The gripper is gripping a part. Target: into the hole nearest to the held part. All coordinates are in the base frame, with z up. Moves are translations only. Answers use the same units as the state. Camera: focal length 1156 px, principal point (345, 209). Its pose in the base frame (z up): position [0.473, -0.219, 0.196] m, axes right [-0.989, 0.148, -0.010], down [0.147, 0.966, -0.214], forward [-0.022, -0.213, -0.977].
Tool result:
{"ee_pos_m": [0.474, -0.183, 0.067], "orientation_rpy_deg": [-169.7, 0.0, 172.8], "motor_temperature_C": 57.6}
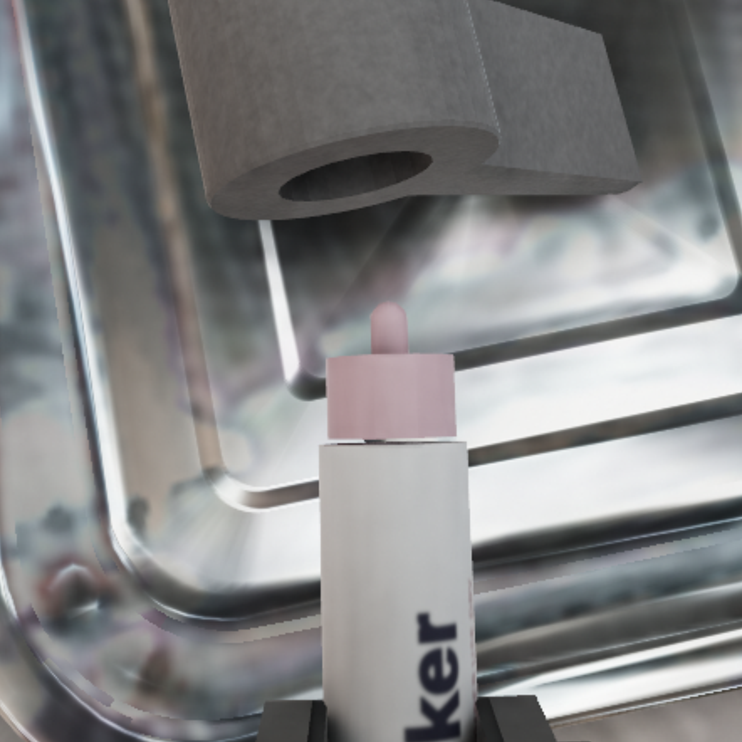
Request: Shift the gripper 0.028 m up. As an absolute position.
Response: [0.474, -0.183, 0.095]

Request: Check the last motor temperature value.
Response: 57.6 C
